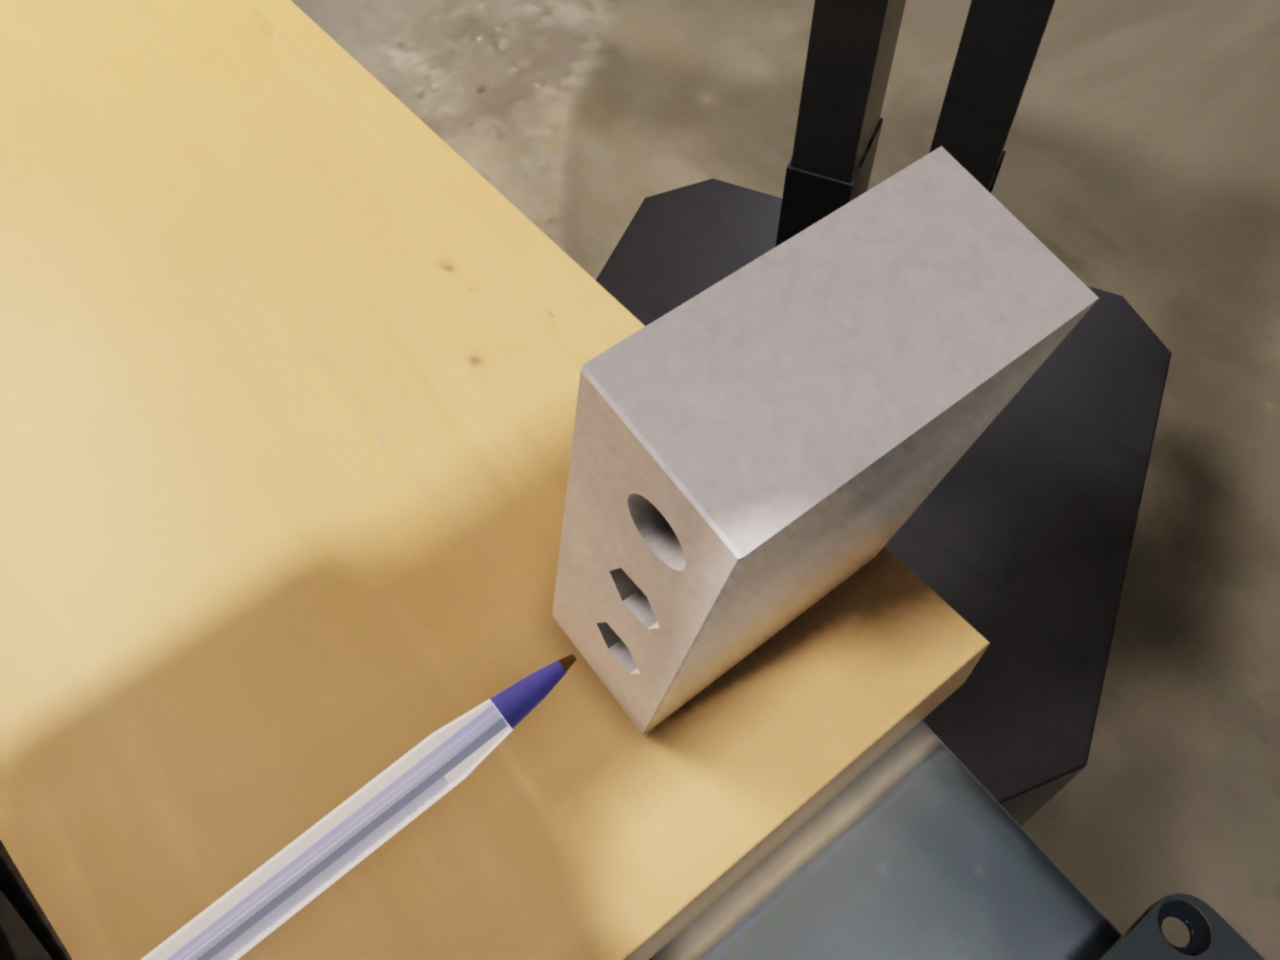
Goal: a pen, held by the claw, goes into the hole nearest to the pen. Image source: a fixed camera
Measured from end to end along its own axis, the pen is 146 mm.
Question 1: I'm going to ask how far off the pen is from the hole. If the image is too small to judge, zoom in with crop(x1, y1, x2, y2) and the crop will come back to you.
crop(380, 510, 710, 840)
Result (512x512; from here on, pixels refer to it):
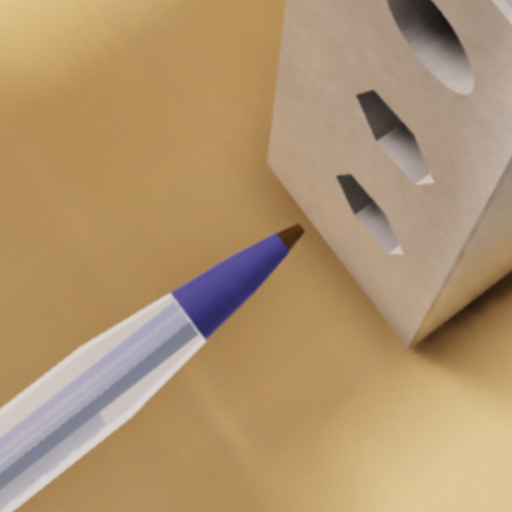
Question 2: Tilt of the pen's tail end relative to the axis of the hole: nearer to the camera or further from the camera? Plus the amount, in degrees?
5° further
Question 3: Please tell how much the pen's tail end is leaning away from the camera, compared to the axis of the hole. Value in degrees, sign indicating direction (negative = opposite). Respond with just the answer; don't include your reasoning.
5
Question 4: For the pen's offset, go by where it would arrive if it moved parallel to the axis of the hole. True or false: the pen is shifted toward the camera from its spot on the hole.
False
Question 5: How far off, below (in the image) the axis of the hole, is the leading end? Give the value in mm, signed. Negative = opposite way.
1.7
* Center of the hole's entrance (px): (394, 138)
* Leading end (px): (303, 226)
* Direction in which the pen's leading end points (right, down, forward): [0.78, -0.58, 0.25]
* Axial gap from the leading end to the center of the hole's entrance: 10.6 mm
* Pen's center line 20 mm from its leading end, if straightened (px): (118, 358)
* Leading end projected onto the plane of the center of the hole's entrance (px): (394, 160)
